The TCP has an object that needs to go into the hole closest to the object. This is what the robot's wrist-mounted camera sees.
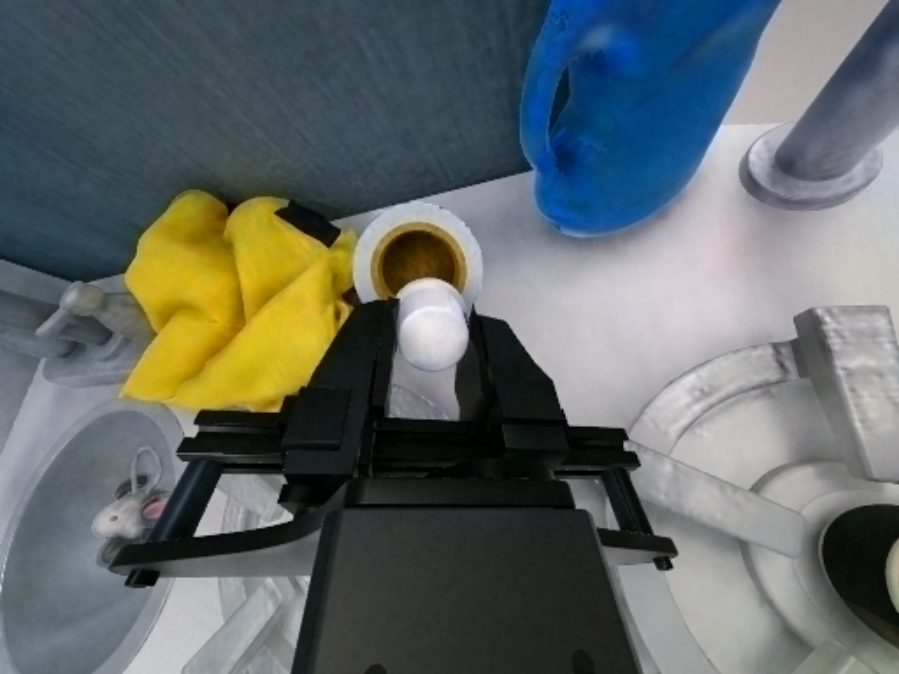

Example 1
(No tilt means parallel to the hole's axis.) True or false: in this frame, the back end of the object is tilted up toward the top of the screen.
False

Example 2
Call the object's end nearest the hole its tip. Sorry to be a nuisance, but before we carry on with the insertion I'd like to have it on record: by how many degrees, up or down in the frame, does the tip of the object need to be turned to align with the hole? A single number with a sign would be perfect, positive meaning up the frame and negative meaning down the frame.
-5.9°

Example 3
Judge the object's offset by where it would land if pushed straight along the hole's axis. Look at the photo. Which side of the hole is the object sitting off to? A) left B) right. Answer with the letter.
B

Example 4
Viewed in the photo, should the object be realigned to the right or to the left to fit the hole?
Left

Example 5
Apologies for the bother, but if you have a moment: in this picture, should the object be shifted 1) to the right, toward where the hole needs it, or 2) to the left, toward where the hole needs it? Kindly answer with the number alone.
2

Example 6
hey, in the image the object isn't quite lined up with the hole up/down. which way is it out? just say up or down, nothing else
down

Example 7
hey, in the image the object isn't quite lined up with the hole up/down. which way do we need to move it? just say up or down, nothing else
up

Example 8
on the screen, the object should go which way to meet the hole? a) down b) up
b
